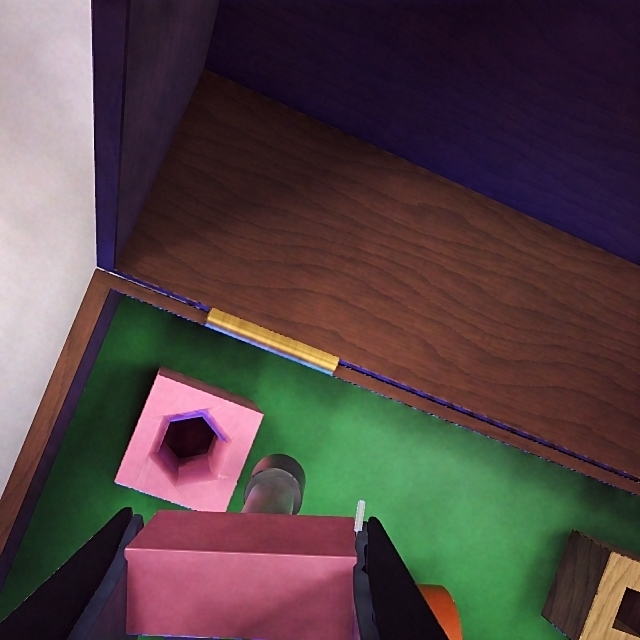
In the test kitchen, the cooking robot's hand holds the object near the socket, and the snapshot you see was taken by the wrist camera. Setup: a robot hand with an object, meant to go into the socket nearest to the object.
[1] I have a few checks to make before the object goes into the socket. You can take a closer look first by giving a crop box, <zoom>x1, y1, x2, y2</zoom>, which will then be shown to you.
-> <zoom>100, 240, 450, 590</zoom>
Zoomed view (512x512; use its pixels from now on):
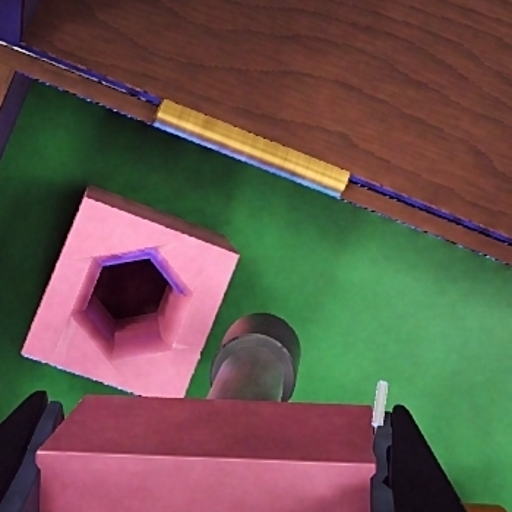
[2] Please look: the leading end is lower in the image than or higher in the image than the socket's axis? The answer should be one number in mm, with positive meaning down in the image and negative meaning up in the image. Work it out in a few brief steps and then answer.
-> Leading end at (261, 351), socket at (132, 304)
Gap along the axis ≈ 16.9 mm
Pushed straight in, it lands at (247, 327)
Its miss has a component of 27.8 px down in the image
Scale that way ≈ 6.36 px/mm
Offset = 27.8 / 6.36 = 4.4 mm
So: 4.4
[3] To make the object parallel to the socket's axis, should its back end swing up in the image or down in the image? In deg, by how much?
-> Up, 1°
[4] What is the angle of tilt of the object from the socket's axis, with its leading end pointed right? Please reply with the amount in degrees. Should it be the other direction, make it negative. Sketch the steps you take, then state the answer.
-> Leading end at (261, 351)
50 mm back along its center line: (219, 473)
If it were straight, that would be at (325, 464)
The difference has a component of 104.4 px left
At about 10.07 px/mm, that's 104.4 / 10.07 = 10.4 mm
Its back end leans asin(10.4 / 50) = 12° that way, so its leading end points right
So: 12
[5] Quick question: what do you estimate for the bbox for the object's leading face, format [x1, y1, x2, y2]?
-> [221, 312, 301, 391]
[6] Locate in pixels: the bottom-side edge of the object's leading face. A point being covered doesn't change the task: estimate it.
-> (261, 391)
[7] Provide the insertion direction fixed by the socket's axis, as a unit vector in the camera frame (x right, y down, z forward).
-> [-0.18, -0.01, 0.98]
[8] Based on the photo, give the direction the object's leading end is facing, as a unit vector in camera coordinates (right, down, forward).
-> [0.03, -0.03, 1.00]
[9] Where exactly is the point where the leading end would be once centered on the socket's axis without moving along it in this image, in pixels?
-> (133, 325)
